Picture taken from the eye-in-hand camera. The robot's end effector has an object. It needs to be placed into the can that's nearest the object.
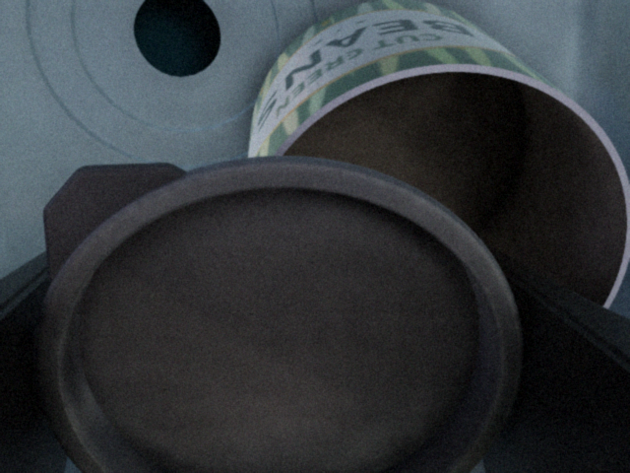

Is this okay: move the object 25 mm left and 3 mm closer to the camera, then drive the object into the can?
Not yet. That move goes the wrong way. Shift the object 25 mm right and 3 mm closer to the camera. Then slide it straight in.
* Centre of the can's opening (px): (436,261)
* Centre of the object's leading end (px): (282,345)
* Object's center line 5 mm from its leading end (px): (282,366)
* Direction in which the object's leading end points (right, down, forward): [-0.05, -0.48, 0.88]
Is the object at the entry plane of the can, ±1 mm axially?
No
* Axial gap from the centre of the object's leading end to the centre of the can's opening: 10 mm
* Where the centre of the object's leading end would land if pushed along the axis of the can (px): (281,307)
